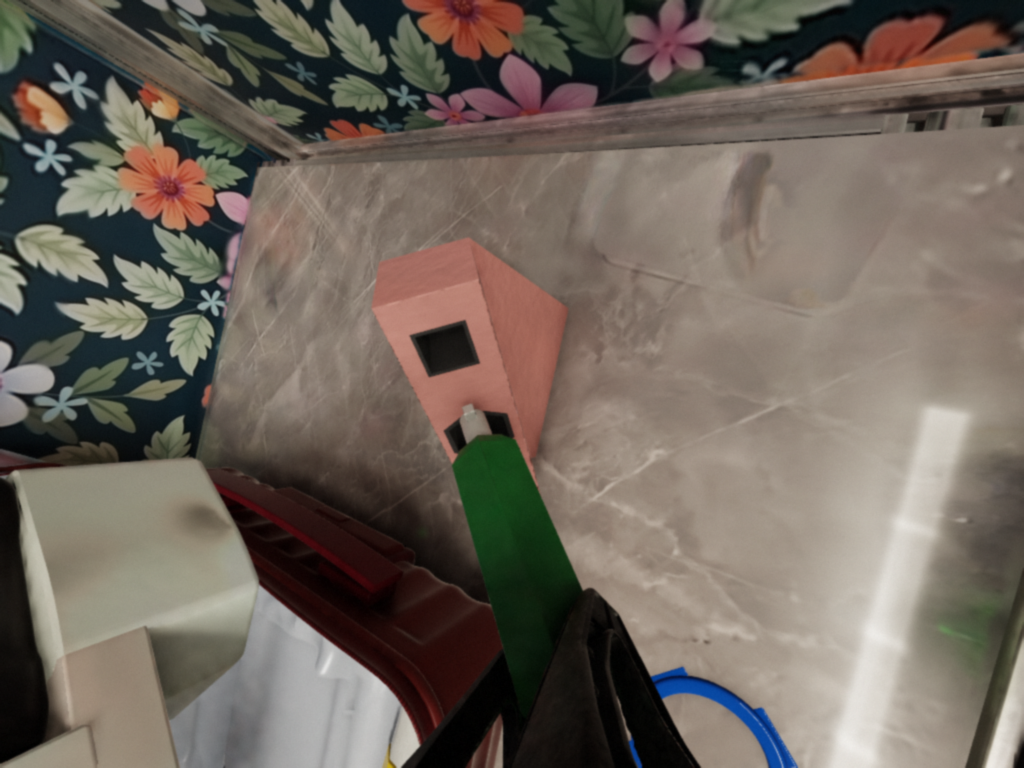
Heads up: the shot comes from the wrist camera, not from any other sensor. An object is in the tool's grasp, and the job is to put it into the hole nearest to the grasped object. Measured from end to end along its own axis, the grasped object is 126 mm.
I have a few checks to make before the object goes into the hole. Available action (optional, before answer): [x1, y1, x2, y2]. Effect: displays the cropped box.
[290, 268, 790, 768]
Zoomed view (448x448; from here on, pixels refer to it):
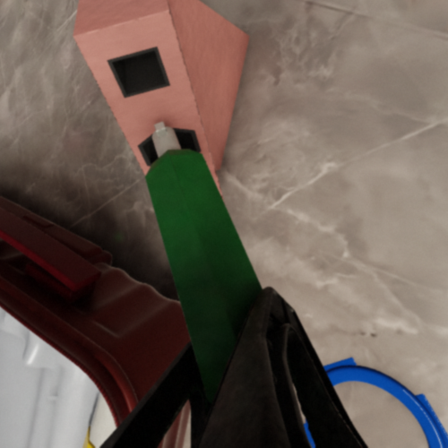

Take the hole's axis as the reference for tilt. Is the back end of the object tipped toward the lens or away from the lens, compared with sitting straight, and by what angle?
Away from the lens, 3.1°

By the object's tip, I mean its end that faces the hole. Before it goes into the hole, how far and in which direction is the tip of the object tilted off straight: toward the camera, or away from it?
3.1° toward the camera

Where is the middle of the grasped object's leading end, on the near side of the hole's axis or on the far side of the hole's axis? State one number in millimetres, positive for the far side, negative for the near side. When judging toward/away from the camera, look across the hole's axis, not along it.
-19

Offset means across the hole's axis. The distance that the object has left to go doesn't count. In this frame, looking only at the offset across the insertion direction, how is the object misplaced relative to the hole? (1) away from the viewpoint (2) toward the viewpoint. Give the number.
2

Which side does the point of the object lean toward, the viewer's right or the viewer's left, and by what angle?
The viewer's left, 8.9°

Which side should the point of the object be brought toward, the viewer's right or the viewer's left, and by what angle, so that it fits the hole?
The viewer's right, 8.9°
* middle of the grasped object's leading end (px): (163, 134)
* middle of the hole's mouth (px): (170, 148)
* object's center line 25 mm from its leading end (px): (176, 172)
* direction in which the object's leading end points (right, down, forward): [-0.33, -0.66, 0.68]
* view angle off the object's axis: 49.6°
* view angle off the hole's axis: 48.4°
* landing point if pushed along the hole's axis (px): (162, 126)
